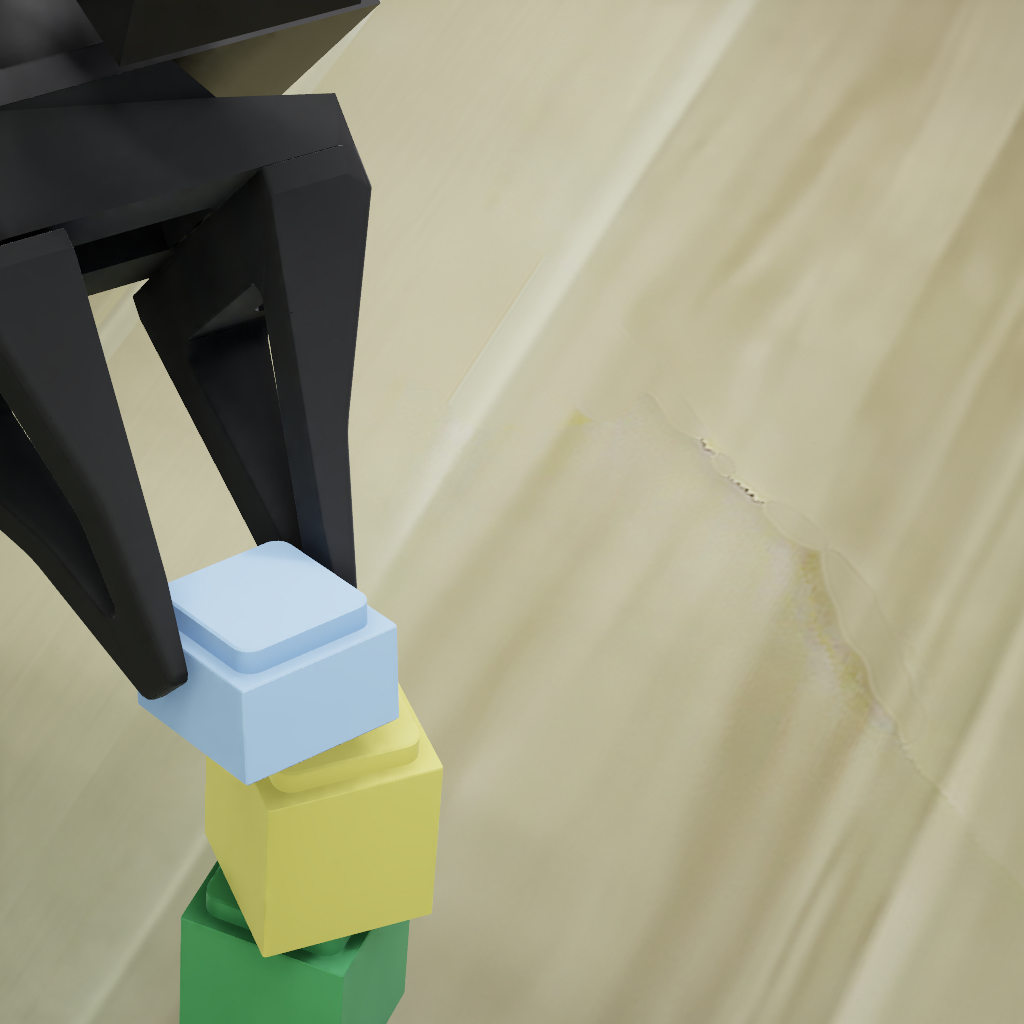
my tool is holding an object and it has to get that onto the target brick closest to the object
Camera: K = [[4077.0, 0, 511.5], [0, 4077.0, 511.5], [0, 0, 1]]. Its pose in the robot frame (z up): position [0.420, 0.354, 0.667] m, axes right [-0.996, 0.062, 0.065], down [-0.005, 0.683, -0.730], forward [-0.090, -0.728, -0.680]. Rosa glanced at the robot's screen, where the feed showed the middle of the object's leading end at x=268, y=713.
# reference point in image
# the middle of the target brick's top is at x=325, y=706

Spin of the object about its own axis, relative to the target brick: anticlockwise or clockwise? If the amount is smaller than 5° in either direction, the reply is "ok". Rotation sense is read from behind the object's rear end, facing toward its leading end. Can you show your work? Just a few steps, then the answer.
Across its leading end, its midline runs from x=191, y=747 to x=343, y=680
Matched to the target brick, that would run from x=178, y=734 to x=356, y=693
So it's rolled about 16° anticlockwise
So: Anticlockwise
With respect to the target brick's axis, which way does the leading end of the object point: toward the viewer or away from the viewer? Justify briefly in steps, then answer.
If it were straight, the object would be seen about 44° from end-on
It's seen about 56° from end-on
Its rear end leans 56 - 44 = 12° away from the viewer, so its leading end points toward the viewer
So: Toward
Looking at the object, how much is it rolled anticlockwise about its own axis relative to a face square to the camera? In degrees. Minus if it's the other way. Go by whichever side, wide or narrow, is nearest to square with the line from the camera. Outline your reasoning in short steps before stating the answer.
Across its leading end, its midline runs from x=191, y=747 to x=343, y=680
Square to the camera, that would run from x=173, y=718 to x=362, y=709
So it's rolled about 35° anticlockwise
So: 35
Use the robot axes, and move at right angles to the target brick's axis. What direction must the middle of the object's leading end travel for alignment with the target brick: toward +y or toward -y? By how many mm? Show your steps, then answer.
Move to the right ≈ 9.7 mm, along [-1.00, 0.05, 0.00]
Move away from the viewer ≈ 7.6 mm, along [-0.05, -1.00, 0.00]
y: 9.7 × 0.05 + 7.6 × -1.0 = -7.1 mm
So: -y, 7.1 mm
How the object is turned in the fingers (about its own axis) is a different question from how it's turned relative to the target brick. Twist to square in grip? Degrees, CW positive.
+6°
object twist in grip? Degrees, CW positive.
-6°
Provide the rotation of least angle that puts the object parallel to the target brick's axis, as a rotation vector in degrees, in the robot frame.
[-12, -3, 0]
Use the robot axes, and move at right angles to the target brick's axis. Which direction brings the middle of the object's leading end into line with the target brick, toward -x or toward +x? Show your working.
Move to the right ≈ 9.7 mm, along [-1.00, 0.05, 0.00]
Move away from the viewer ≈ 7.6 mm, along [-0.05, -1.00, 0.00]
x: 9.7 × -1.0 + 7.6 × -0.05 = -10.1 mm
So: -x
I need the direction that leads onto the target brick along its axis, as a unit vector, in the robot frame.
[0.00, 0.00, -1.00]
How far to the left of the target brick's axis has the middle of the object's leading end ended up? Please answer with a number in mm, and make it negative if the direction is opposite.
9.7
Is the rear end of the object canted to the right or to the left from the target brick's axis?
Left
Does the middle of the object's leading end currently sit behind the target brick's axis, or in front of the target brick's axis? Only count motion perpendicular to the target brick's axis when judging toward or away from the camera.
In front
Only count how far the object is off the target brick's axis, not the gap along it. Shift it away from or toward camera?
Away
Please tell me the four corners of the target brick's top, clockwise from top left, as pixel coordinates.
x=226, y=671, x=370, y=636, x=426, y=741, x=278, y=778
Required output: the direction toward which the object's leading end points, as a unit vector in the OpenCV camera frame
[0.01, 0.86, 0.51]
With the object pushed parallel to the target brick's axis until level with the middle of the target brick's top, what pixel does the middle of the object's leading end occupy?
x=267, y=735
